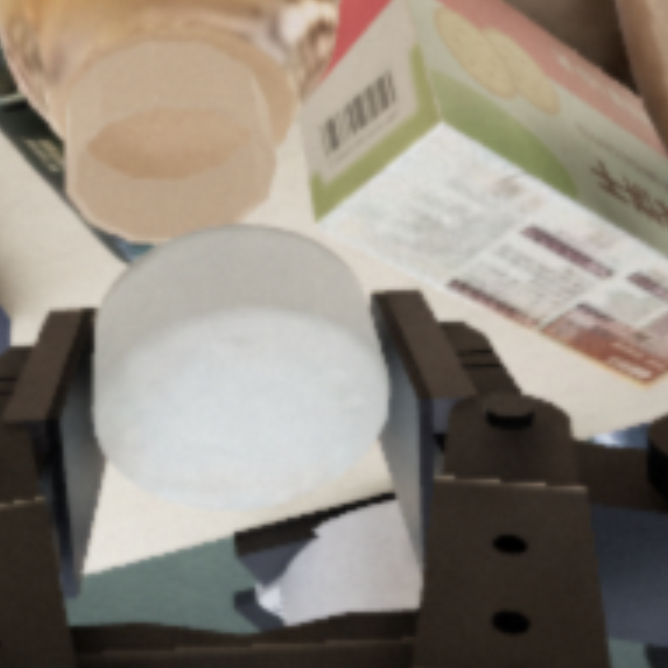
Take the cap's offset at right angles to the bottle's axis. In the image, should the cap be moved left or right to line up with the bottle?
Left

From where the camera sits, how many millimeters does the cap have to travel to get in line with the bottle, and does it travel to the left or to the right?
6.9 mm, to the left

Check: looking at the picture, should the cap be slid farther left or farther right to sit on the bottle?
Farther left

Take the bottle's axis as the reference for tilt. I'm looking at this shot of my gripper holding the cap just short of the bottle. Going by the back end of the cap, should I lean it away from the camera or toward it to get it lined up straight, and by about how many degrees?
Away from the camera, 10°

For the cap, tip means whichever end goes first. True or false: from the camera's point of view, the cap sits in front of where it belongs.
False

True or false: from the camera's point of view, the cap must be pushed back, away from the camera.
False
